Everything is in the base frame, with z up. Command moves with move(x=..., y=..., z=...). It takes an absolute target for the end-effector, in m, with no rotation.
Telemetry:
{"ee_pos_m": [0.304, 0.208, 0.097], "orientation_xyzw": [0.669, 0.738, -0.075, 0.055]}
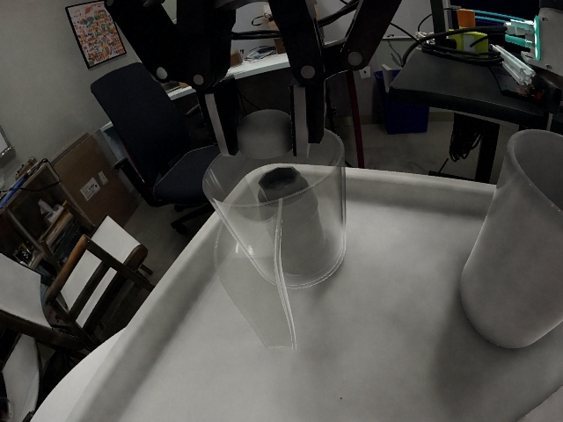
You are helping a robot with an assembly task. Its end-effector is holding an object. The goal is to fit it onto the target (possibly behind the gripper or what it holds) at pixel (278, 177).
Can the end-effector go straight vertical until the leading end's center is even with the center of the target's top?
move(x=0.304, y=0.208, z=0.072)
